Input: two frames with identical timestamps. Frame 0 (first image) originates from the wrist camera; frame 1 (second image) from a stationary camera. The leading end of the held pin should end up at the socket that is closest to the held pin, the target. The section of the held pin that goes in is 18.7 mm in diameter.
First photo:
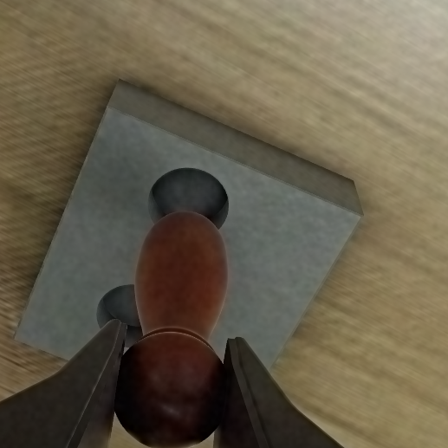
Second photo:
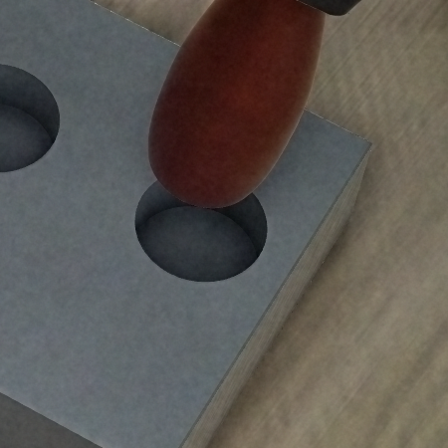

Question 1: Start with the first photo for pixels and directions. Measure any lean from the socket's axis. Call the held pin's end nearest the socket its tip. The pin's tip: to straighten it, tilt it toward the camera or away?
Toward, by 7°.
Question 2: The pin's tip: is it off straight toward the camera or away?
Away, by 7°.
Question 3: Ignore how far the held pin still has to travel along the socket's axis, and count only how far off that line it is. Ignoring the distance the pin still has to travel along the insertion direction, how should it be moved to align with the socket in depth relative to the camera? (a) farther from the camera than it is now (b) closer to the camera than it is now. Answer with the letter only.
b
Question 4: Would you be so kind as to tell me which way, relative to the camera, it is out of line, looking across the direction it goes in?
Away from the camera
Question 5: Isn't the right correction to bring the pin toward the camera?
Yes
